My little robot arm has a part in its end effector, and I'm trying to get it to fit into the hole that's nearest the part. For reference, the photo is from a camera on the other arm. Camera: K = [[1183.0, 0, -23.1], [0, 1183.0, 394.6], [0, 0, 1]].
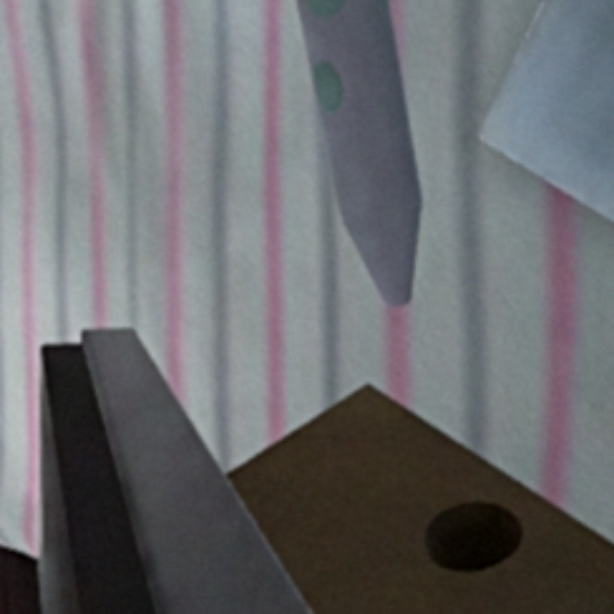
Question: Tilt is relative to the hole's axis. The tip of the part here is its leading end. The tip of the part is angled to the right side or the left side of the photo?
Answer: It is angled to the left side.
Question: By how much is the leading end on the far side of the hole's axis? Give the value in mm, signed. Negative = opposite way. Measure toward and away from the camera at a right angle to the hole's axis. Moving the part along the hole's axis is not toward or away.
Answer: 13.0
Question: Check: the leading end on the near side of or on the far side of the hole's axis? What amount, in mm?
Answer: 13.0 mm to the far side
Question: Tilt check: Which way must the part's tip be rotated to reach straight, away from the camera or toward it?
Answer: The tip must be rotated 9° away from the camera.
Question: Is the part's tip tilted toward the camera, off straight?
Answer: Yes.
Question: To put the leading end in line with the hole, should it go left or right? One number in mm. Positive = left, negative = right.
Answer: -1.3
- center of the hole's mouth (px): (471, 536)
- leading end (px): (398, 300)
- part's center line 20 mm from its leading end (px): (368, 140)
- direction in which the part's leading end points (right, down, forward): [0.32, 0.84, 0.44]
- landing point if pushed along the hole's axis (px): (441, 465)
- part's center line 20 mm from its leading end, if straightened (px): (359, 154)
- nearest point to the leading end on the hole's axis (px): (427, 365)
